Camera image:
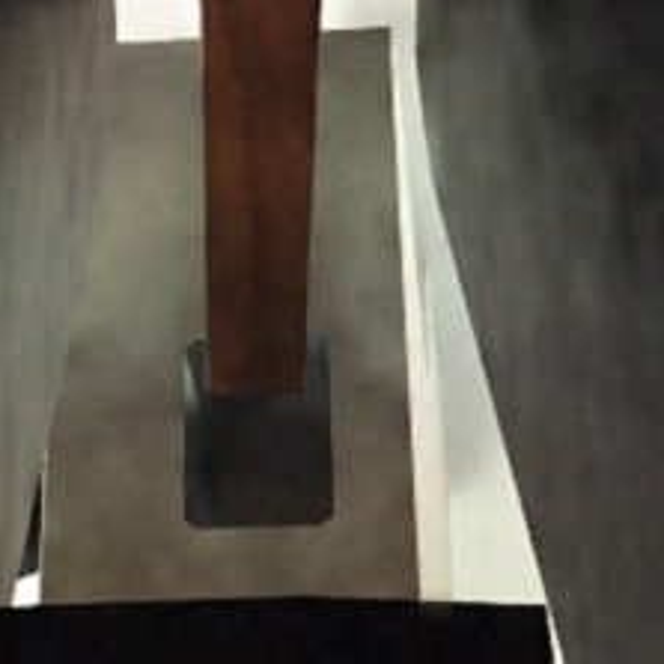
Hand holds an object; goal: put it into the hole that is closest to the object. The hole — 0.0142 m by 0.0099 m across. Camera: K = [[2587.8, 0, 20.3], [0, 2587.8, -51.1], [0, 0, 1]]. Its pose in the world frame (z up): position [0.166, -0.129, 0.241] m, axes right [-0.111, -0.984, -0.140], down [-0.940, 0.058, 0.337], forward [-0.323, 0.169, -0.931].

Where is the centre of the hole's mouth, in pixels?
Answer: (257, 429)
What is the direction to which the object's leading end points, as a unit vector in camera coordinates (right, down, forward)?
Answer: [0.06, 0.69, 0.72]
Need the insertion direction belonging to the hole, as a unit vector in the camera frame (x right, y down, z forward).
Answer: [0.17, 0.61, 0.78]
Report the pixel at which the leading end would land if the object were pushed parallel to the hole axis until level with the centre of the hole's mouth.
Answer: (279, 481)
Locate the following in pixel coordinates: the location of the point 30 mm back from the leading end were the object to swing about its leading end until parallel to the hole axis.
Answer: (198, 85)
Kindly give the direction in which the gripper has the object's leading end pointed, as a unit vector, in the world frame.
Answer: [-0.89, 0.10, -0.45]
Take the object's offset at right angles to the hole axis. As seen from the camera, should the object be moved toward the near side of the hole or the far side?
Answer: far
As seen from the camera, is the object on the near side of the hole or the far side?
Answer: near
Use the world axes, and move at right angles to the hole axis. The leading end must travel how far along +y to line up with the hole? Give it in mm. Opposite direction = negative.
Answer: 1.5
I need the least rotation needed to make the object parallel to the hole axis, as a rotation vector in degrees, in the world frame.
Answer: [-3, -6, 5]
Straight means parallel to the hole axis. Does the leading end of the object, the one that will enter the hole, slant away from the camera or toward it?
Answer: toward
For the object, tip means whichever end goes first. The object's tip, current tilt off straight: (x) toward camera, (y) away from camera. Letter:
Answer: x
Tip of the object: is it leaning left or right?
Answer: Left.
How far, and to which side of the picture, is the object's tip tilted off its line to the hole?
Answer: 7° to the left
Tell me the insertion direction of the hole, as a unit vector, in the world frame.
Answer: [-0.84, 0.00, -0.54]
